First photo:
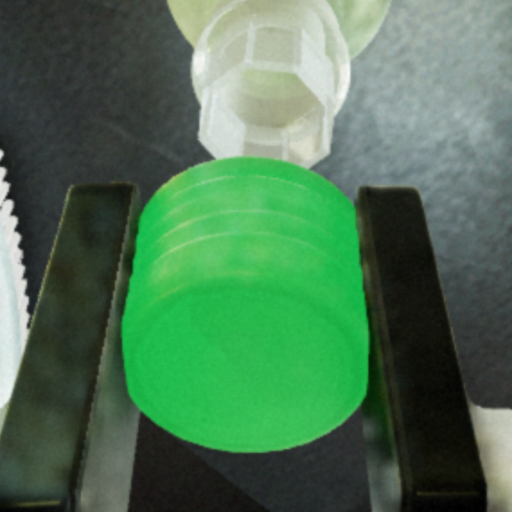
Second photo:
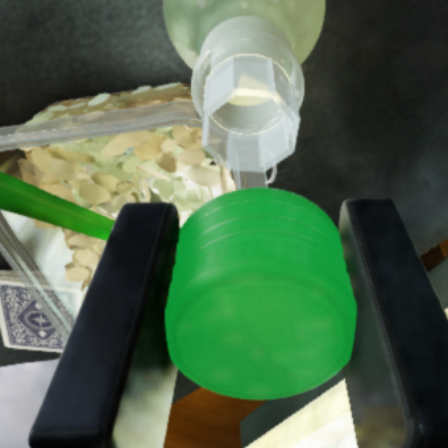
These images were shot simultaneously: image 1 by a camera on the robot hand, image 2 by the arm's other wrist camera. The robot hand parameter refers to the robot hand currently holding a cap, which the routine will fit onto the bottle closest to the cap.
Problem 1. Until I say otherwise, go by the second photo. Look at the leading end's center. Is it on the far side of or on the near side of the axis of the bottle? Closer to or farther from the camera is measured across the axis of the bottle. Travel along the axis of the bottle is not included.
Far side
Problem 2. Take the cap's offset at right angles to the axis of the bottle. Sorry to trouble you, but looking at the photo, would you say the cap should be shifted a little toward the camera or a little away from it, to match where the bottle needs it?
toward
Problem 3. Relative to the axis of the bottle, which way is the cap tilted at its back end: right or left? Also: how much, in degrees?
0 deg
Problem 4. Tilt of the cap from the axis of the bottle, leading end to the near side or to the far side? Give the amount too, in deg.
9 deg to the far side
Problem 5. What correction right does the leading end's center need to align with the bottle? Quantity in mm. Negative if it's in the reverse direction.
-0.4
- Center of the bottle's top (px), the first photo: x=266, y=122
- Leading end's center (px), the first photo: x=251, y=238
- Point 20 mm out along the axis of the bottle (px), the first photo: x=260, y=198
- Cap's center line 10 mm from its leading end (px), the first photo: x=247, y=307
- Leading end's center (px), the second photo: x=257, y=253
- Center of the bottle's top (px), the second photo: x=249, y=133
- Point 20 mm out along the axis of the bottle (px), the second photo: x=252, y=198
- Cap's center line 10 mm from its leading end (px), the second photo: x=259, y=298
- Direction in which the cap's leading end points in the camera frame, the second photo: [-0.01, -0.57, 0.82]
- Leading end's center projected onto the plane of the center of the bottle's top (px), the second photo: x=252, y=140
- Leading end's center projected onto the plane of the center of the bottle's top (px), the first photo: x=263, y=111
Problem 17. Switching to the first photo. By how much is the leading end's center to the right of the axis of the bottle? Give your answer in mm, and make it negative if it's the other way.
-0.6
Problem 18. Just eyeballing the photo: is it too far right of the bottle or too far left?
It's too far left.
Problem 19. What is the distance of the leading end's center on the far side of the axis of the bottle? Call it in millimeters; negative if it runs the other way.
-1.6
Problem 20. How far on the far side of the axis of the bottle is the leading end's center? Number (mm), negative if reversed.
-1.6
